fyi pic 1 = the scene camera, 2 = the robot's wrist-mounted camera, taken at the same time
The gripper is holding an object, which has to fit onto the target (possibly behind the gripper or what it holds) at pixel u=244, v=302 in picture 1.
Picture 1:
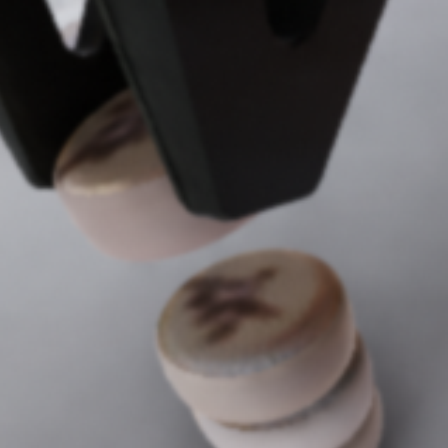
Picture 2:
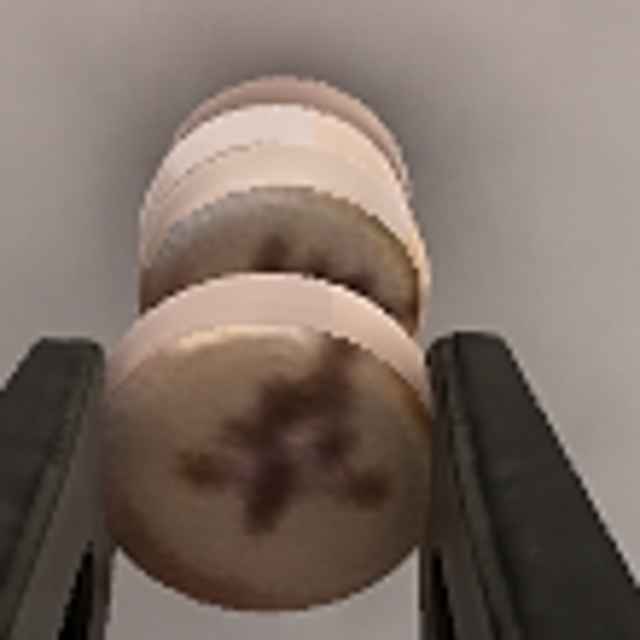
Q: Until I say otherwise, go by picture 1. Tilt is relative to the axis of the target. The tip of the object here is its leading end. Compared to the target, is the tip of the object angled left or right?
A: Right.
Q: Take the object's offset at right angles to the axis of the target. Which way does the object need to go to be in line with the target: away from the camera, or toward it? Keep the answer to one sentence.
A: It needs to go away from the camera.
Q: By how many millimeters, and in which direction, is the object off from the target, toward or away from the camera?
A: 1.5 mm toward the camera
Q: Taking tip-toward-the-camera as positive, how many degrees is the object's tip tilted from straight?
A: -4 degrees
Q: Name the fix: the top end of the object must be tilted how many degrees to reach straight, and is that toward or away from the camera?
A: 4 degrees away from the camera
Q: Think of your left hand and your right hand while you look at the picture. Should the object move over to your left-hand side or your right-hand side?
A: It should move over to the right-hand side.
